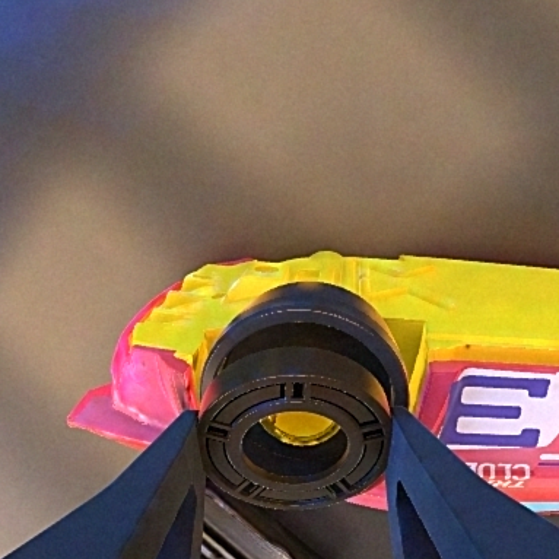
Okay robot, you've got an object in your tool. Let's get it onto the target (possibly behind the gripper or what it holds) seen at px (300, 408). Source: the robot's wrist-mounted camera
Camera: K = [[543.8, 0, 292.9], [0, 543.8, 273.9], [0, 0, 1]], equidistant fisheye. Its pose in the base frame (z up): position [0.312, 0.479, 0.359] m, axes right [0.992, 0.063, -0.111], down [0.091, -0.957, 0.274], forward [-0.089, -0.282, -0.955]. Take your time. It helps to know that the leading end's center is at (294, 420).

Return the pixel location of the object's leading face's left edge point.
(199, 410)

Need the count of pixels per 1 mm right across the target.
4.6

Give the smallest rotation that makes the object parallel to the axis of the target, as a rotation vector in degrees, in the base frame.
[-13, -8, 0]

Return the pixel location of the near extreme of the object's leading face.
(312, 346)

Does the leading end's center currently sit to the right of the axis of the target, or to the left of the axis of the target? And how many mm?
0.7 mm left

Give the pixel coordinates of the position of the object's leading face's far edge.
(279, 479)

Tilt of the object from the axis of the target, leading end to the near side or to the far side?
Near side

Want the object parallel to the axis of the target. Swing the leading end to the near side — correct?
No

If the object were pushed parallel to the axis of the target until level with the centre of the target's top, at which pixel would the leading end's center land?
(298, 400)

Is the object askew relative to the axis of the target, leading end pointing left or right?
Left

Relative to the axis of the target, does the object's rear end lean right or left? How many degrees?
9° right

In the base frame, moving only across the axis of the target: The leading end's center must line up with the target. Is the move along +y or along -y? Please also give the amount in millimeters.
2.0 mm -y

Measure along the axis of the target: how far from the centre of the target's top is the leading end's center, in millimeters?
8.4 mm

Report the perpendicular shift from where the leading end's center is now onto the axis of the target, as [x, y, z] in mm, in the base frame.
[0.5, -2.0, 0.0]

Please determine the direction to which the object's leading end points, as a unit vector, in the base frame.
[-0.13, 0.22, -0.97]

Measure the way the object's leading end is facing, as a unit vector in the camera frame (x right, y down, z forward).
[-0.01, -0.49, 0.87]

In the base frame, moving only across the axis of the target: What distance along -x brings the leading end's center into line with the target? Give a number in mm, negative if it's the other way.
-0.5

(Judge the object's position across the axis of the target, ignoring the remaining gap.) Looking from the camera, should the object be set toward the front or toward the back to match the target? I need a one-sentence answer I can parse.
It should be set toward the back.

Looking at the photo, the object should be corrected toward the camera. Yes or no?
No

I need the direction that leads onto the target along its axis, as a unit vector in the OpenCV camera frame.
[0.11, -0.27, 0.96]
